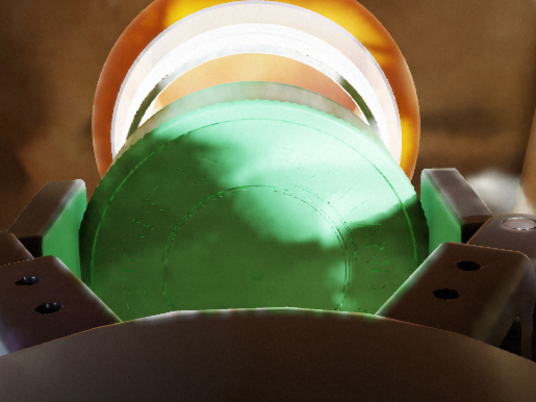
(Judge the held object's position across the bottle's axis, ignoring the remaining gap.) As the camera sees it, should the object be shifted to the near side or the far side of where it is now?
the near side

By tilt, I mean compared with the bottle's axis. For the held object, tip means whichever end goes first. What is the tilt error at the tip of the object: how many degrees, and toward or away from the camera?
4° toward the camera
